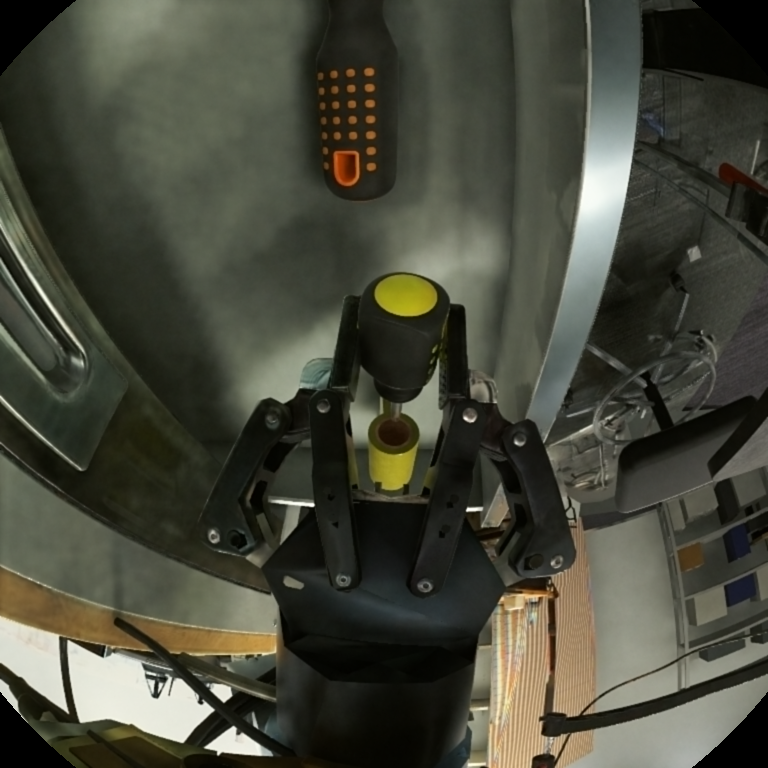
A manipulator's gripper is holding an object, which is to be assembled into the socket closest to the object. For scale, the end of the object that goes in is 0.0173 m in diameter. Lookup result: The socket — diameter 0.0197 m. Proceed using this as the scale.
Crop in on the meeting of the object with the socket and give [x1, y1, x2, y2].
[330, 310, 490, 470]
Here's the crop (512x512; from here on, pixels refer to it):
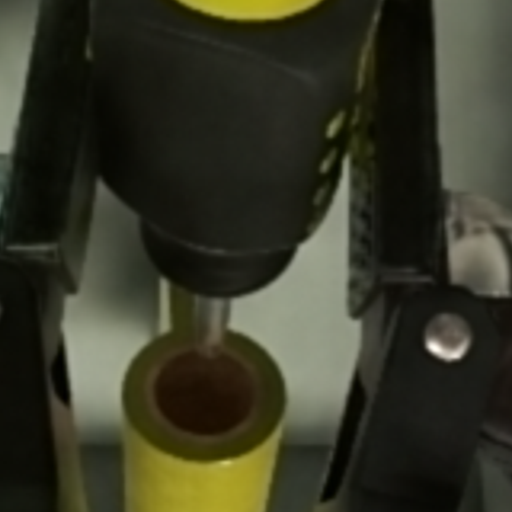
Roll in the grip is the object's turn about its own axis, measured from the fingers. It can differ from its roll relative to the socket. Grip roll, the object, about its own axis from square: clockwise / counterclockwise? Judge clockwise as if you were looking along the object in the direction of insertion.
Clockwise
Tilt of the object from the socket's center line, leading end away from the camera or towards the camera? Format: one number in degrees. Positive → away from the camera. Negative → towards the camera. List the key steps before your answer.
Leading end at (208, 355)
50 mm back along its center line: (221, 202)
If it were straight, that would be at (223, 164)
The difference has a component of 35.9 px towards the camera
At about 4.98 px/mm, that's 35.9 / 4.98 = 7.2 mm
Its rear end leans asin(7.2 / 50) = 8° that way, so its leading end points away from the camera
Answer: 8
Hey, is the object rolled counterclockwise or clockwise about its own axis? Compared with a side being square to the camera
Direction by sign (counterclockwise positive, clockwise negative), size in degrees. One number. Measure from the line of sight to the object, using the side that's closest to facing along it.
-4
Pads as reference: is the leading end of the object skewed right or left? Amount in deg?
0°
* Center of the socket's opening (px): (204, 391)
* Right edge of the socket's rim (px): (255, 395)
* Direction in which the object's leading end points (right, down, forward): [-0.01, 0.53, 0.85]
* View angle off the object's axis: 26°
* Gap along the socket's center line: 13.2 mm
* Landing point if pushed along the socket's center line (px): (205, 393)
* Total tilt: 8°
